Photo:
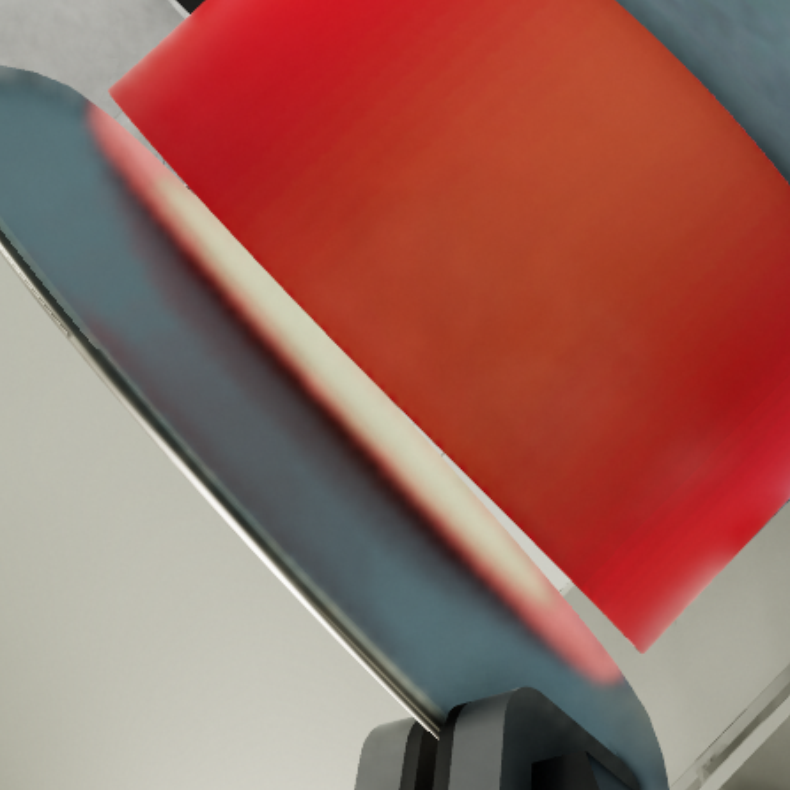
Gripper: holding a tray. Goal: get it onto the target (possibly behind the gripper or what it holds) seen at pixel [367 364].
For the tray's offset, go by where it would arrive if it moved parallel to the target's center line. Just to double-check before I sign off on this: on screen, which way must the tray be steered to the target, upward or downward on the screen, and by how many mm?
Upward, 1 mm
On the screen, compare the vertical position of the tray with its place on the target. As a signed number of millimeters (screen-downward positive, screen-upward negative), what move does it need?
-1 mm
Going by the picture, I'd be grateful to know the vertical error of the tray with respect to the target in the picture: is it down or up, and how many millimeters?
Down, 1 mm
